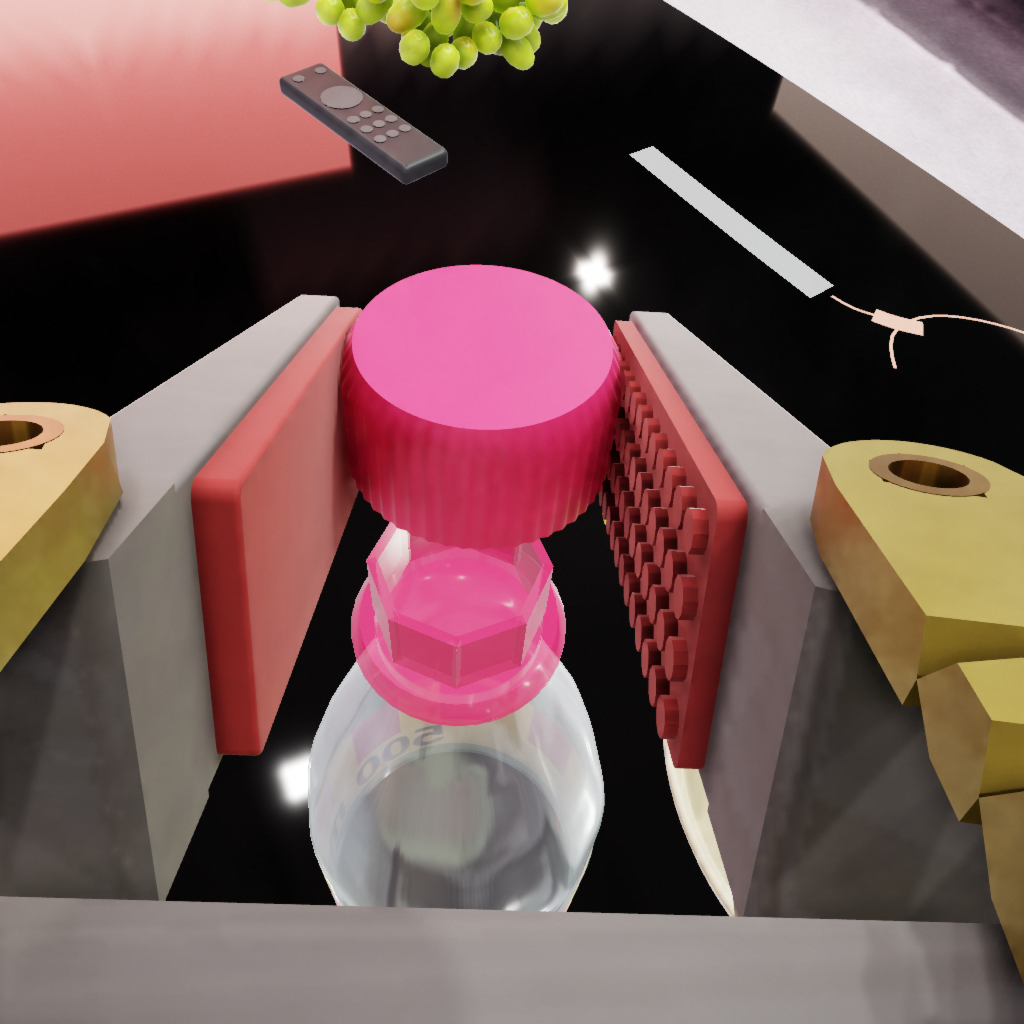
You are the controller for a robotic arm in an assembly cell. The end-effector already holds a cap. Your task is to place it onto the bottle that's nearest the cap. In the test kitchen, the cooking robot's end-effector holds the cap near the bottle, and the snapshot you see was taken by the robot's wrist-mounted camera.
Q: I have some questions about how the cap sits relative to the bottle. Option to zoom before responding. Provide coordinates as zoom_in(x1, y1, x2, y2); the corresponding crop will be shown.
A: zoom_in(250, 180, 730, 660)
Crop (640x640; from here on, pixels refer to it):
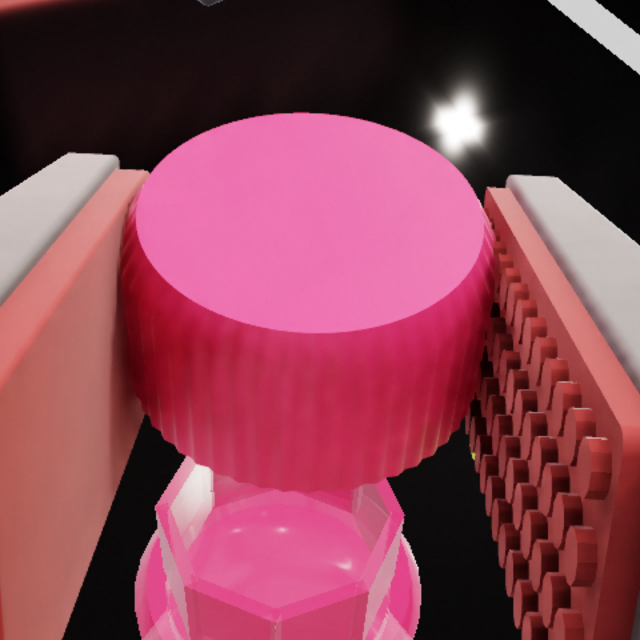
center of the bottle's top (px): [280, 510]
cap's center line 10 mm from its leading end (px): [309, 271]
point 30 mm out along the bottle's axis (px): [283, 309]
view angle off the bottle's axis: 33 degrees
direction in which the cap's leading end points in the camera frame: [-0.06, 0.66, 0.75]
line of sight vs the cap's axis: 45 degrees
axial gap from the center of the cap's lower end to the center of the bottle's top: 21.0 mm
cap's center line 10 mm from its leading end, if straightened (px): [308, 278]
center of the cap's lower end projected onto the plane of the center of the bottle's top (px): [300, 490]
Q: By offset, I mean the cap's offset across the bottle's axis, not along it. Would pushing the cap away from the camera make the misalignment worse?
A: Yes
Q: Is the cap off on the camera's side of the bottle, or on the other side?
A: the other side
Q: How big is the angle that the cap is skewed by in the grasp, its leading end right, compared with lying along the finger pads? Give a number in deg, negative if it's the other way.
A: 0
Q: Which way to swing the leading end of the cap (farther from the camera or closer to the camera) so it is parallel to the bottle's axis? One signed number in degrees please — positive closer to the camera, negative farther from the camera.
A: -5
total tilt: 5 degrees
